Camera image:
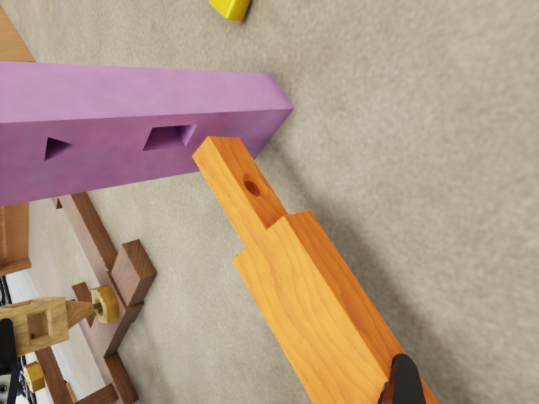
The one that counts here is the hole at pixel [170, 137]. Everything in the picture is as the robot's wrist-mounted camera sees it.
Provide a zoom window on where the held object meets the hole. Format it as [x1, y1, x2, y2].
[110, 40, 340, 270]
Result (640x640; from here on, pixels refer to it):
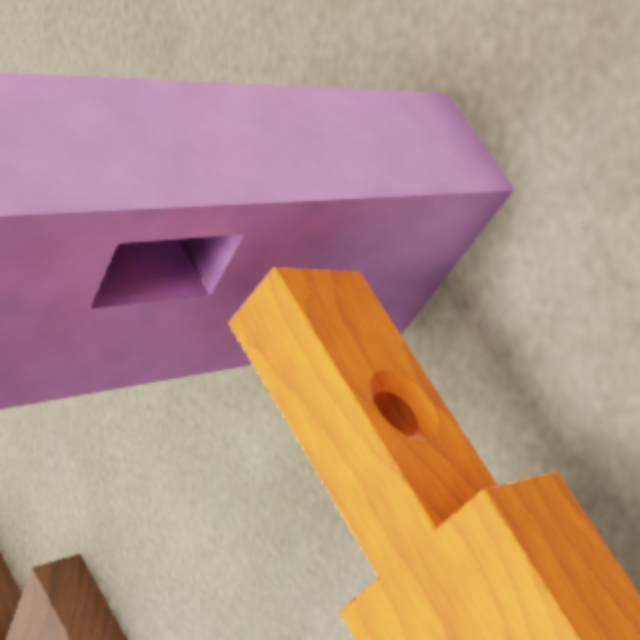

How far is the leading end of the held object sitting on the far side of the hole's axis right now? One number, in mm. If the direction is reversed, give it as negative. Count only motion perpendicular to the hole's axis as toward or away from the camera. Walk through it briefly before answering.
Leading end at (295, 295), hole at (168, 271)
Gap along the axis ≈ 7.1 mm
Pushed straight in, it lands at (272, 257)
Its miss has a component of 38.5 px away from the camera
Scale that way ≈ 3.76 px/mm
Offset = 38.5 / 3.76 = 10.2 mm
=> 10.2

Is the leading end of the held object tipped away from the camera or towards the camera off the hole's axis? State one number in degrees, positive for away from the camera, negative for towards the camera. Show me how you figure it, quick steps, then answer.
Leading end at (295, 295)
50 mm back along its center line: (477, 591)
If it were straight, that would be at (474, 592)
The difference has a component of 0.5 px away from the camera
At about 1.2 px/mm, that's 0.5 / 1.2 = 0.4 mm
Its rear end leans asin(0.4 / 50) = 0° that way
=> 0

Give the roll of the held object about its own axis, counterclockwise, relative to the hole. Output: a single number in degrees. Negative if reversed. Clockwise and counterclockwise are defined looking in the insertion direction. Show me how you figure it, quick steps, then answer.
Across its leading end, its midline runs from (272, 322) to (318, 268)
Matched to the hole, that would run from (278, 321) to (312, 268)
So it's rolled about 11° clockwise
=> -11

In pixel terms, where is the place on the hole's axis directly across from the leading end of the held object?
(191, 312)
